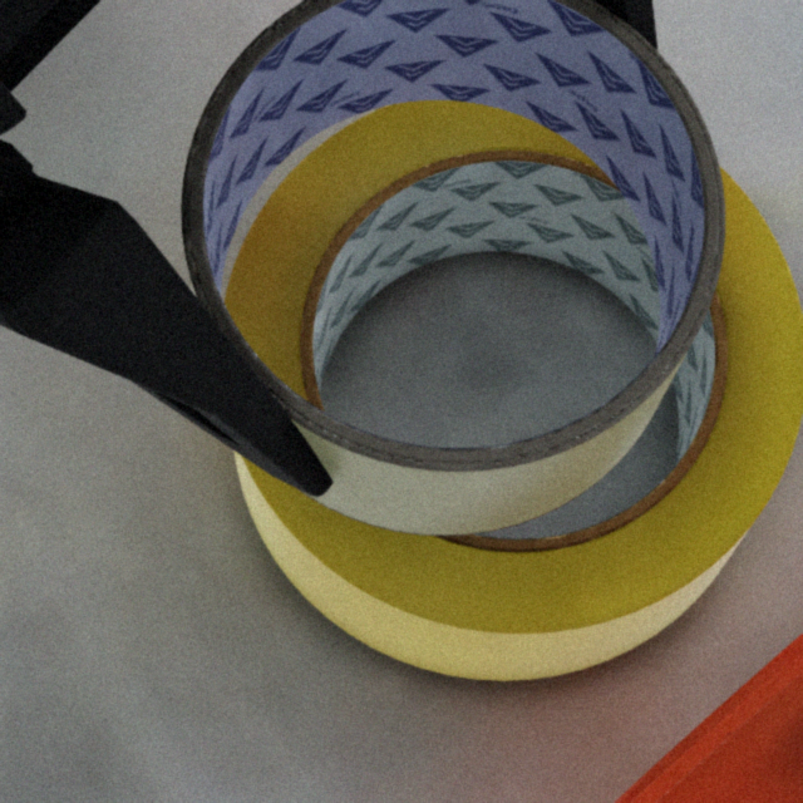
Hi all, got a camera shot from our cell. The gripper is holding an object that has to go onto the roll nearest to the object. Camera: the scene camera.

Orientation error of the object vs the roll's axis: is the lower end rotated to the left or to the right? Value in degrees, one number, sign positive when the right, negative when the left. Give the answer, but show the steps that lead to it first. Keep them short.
Lower end at (440, 302)
30 mm back along its center line: (449, 241)
If it were straight, that would be at (448, 233)
The difference has a component of 2.5 px to the right
At about 6.3 px/mm, that's 2.5 / 6.3 = 0.4 mm
Its tail end leans asin(0.4 / 30) = 1° that way, so its lower end points to the left
Answer: -1
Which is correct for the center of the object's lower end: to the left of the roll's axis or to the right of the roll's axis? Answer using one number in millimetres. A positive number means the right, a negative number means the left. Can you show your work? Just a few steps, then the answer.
Lower end at (440, 302), roll at (514, 343)
Gap along the axis ≈ 32.5 mm
Pushed straight on, it lands at (433, 366)
Its miss has a component of 75.7 px to the left
Scale that way ≈ 5.31 px/mm
Offset = 75.7 / 5.31 = 14.3 mm
Answer: -14.3
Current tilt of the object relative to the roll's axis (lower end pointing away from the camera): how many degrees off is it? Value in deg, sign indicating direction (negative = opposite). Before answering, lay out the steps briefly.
Lower end at (440, 302)
30 mm back along its center line: (449, 241)
If it were straight, that would be at (448, 233)
The difference has a component of 7.4 px nearer to the camera
At about 5.8 px/mm, that's 7.4 / 5.8 = 1.3 mm
Its tail end leans asin(1.3 / 30) = 2° that way, so its lower end points further from the camera
Answer: 2
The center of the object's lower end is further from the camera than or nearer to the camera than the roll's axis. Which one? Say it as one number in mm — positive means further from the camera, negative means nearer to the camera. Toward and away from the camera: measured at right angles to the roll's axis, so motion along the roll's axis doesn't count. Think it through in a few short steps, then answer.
Lower end at (440, 302), roll at (514, 343)
Gap along the axis ≈ 32.5 mm
Pushed straight on, it lands at (433, 366)
Its miss has a component of 35.3 px nearer to the camera
Scale that way ≈ 4.98 px/mm
Offset = 35.3 / 4.98 = 7.1 mm
Answer: -7.1
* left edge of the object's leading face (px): (204, 264)
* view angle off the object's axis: 19 degrees
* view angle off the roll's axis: 21 degrees
